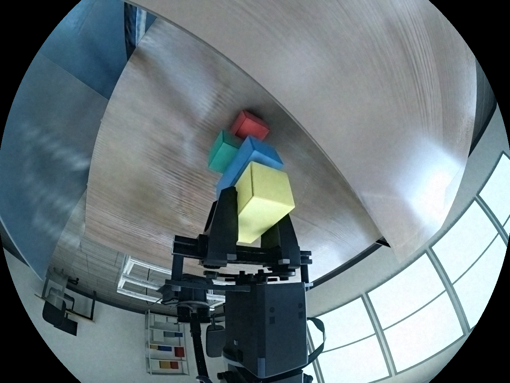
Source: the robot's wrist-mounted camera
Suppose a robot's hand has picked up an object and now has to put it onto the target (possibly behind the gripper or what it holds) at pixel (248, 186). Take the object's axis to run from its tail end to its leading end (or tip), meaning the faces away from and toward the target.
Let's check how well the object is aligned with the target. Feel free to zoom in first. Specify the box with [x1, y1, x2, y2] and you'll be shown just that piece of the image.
[210, 120, 340, 250]
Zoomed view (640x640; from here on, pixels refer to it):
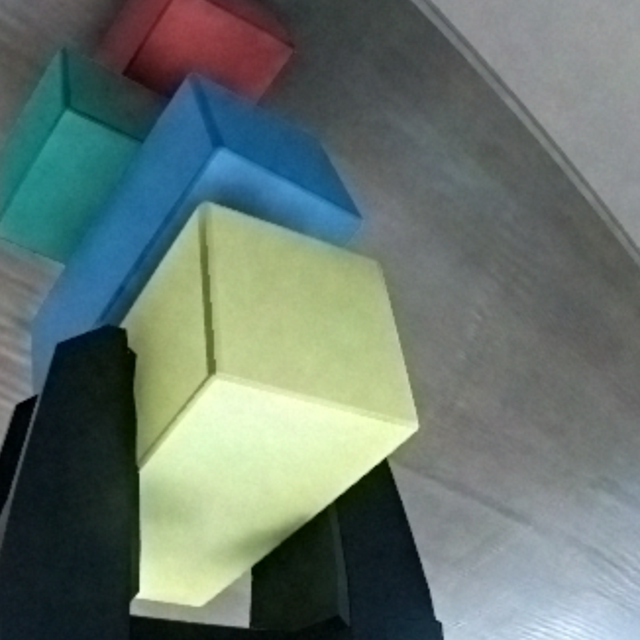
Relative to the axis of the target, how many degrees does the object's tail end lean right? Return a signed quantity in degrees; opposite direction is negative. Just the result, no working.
-8.6
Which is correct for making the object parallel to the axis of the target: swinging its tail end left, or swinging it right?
right
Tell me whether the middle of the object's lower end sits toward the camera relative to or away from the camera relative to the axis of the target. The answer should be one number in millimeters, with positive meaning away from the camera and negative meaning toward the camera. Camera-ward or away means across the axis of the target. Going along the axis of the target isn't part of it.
-0.3
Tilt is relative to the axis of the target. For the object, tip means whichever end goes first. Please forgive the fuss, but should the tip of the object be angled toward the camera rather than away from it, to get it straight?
No
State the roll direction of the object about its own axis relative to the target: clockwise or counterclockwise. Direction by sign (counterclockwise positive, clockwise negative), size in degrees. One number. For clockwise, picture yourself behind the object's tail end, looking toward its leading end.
7.4
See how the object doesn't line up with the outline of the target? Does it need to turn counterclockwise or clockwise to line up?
clockwise
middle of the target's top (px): (189, 327)
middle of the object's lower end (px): (195, 358)
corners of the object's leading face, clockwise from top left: (201, 194), (382, 259), (191, 468), (46, 437)
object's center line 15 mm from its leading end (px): (199, 440)
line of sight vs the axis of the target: 40.9°
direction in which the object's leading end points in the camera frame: [-0.06, -0.79, 0.62]
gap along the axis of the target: 7.7 mm
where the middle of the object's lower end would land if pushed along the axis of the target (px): (187, 326)
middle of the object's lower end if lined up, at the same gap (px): (197, 359)
